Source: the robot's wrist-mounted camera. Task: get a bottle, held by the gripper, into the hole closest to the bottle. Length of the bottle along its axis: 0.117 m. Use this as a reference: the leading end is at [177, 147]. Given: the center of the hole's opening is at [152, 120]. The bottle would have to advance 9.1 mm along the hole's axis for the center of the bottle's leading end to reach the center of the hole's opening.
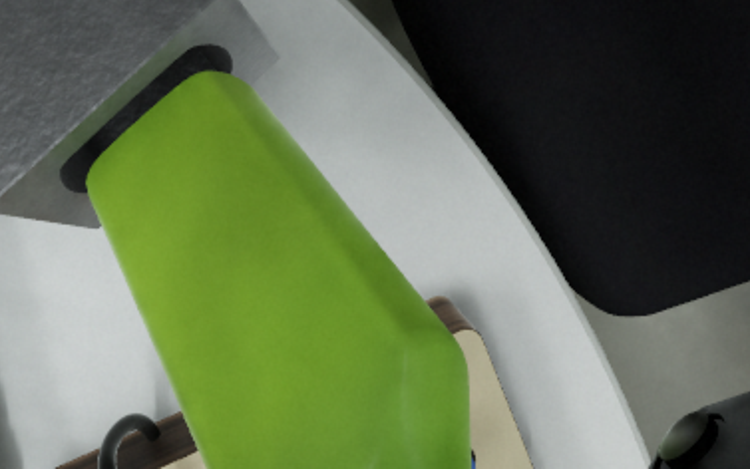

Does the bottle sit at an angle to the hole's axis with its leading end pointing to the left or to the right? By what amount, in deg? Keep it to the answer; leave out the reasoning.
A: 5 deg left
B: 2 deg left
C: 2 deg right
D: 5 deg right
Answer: D
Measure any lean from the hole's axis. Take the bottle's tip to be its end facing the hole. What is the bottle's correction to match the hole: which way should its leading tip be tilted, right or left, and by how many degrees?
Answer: Left, 5 degrees
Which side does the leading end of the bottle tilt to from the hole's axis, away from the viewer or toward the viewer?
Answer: Away
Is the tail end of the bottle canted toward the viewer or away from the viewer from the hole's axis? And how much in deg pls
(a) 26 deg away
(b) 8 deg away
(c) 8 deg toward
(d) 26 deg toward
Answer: d
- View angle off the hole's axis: 67 deg
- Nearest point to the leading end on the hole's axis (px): [174, 148]
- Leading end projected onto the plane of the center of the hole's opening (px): [154, 119]
